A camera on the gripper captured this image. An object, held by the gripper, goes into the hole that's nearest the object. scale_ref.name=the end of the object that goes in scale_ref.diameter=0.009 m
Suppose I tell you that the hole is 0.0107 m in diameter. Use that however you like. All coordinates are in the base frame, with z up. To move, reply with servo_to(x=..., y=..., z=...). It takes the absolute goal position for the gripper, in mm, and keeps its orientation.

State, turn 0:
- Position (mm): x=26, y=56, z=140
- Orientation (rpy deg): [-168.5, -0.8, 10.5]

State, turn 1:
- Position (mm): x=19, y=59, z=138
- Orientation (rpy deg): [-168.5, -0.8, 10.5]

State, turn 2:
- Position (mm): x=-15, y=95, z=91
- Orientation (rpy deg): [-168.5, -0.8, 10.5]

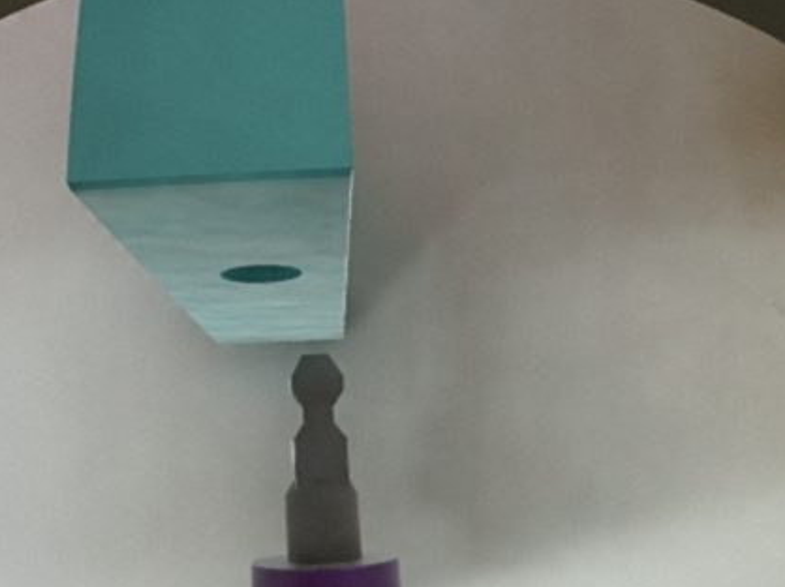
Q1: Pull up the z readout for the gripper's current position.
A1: 91 mm
